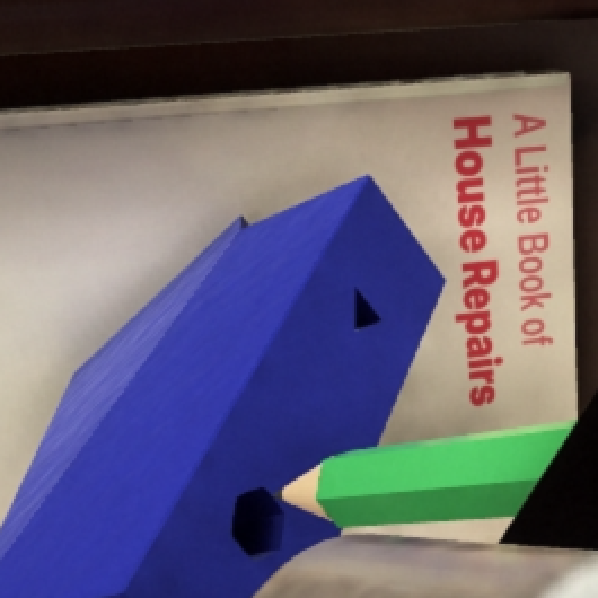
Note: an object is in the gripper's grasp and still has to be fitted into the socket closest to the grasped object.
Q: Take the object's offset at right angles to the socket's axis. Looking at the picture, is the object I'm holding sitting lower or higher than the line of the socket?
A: higher

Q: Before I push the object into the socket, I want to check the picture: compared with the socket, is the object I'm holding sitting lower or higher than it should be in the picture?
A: higher

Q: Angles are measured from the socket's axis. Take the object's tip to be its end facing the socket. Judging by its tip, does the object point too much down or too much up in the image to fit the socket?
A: up

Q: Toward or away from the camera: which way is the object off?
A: Toward the camera

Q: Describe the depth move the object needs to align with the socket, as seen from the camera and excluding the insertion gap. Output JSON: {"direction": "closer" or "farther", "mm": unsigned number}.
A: {"direction": "farther", "mm": 6.9}

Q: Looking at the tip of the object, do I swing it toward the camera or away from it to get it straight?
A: Toward

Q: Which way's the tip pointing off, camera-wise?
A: Away from the camera.

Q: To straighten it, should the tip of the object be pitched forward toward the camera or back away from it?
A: The tip should be pitched forward toward the camera.
